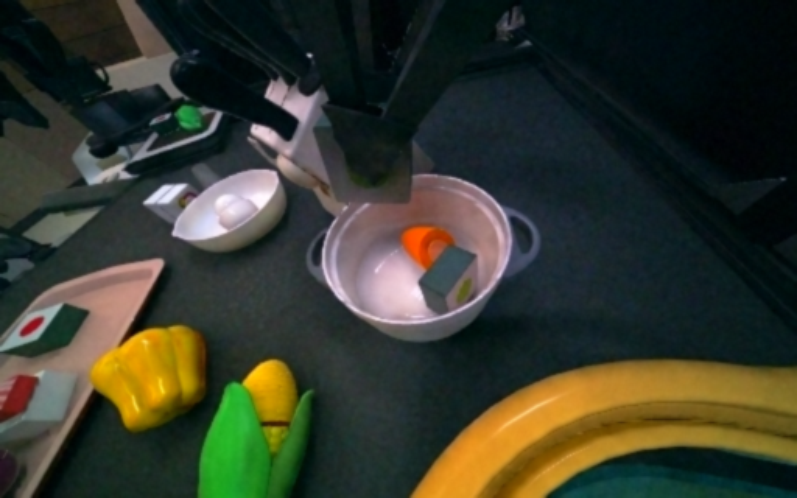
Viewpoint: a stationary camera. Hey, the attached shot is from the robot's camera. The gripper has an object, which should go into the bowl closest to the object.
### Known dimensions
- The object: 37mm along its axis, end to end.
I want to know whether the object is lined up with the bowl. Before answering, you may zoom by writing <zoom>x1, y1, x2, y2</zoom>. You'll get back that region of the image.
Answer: <zoom>190, 0, 610, 420</zoom>
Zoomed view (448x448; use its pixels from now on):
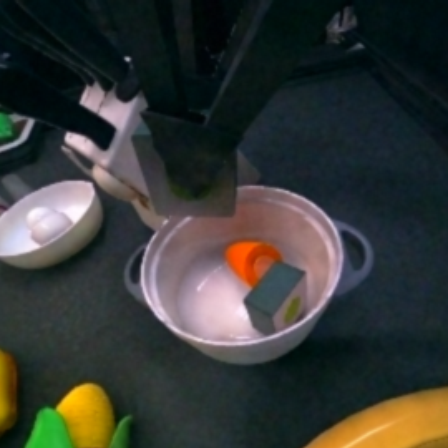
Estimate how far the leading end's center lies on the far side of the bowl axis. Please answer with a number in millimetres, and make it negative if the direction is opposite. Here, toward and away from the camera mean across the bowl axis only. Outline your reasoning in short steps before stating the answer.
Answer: Leading end at (198, 202), bowl at (234, 248)
Gap along the axis ≈ 35.4 mm
Pushed straight in, it lands at (213, 249)
Its miss has a component of 4.0 px away from the camera
Scale that way ≈ 1.25 px/mm
Offset = 4.0 / 1.25 = 3.2 mm
=> +3.2
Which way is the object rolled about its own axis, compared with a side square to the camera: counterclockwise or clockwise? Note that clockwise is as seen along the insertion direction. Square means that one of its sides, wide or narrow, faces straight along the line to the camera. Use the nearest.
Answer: Clockwise
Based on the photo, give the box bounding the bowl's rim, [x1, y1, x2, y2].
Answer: [143, 188, 339, 342]
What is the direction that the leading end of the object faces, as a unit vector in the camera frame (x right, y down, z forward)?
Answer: [0.05, 0.61, 0.79]
